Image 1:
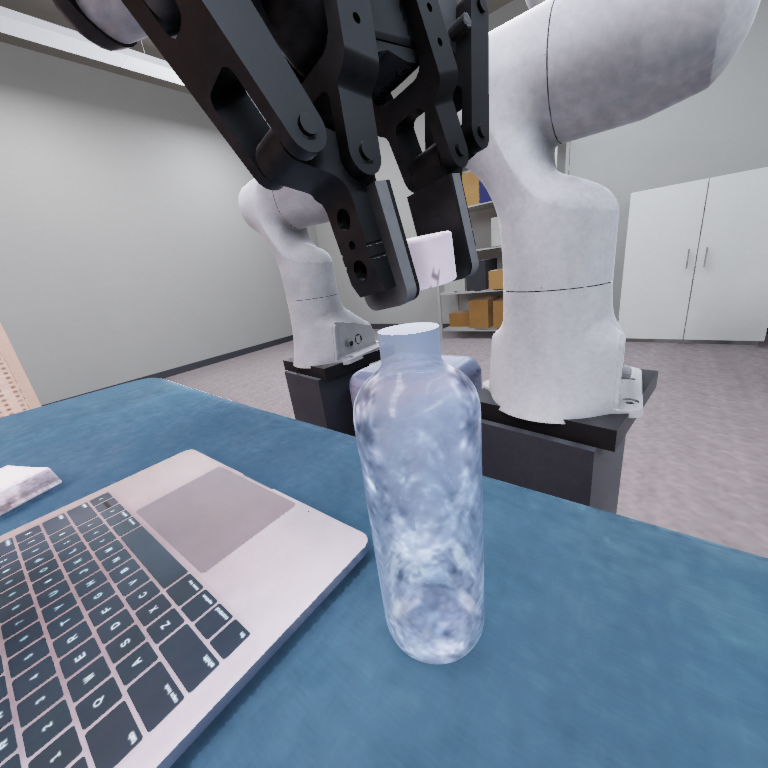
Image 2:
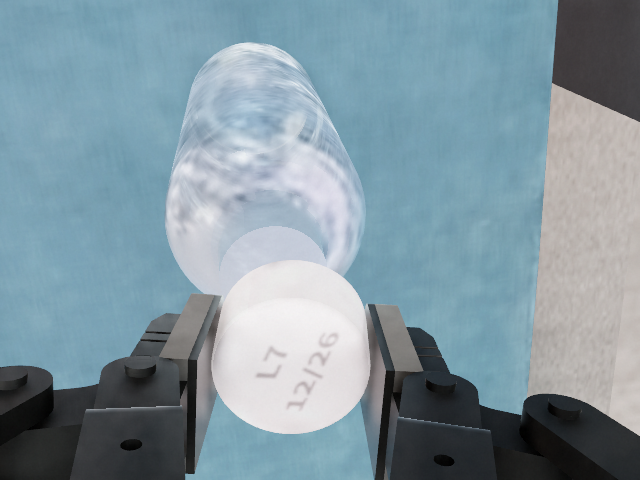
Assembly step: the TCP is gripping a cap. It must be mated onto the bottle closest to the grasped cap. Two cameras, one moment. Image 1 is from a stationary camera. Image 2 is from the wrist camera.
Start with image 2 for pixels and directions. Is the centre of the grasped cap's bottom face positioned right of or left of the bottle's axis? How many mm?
Right, 2.5 mm

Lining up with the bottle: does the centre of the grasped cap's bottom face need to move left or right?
Left

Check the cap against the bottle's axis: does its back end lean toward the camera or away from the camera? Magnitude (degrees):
Toward, 1°

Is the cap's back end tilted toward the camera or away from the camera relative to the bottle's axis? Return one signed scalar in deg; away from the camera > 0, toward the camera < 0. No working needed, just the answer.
-1

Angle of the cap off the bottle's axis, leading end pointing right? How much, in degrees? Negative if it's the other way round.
+6

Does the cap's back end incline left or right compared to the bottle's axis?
Left

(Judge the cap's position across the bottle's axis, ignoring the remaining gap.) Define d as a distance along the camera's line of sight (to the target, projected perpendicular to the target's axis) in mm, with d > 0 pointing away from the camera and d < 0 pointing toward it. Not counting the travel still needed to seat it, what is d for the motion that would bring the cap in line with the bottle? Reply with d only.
-4.1

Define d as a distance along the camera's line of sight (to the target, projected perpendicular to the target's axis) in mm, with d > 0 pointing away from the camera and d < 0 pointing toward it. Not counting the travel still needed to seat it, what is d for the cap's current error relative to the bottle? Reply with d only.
4.1

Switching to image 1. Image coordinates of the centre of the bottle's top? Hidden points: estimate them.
(408,328)

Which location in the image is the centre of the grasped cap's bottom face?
(416,285)

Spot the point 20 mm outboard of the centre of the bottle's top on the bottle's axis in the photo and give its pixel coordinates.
(403,278)

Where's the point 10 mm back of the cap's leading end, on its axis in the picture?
(411,259)

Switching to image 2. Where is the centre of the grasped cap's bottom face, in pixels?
(293,325)

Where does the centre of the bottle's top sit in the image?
(274,276)

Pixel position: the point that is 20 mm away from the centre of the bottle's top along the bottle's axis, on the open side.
(280,318)

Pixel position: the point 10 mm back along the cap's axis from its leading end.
(292,350)

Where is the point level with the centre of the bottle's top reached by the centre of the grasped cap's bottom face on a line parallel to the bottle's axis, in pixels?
(286,290)

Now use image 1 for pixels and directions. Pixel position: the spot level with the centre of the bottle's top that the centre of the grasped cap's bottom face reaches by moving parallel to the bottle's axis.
(419,327)

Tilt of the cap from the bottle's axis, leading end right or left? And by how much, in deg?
Right, 4°

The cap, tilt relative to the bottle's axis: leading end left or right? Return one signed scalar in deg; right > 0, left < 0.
+4
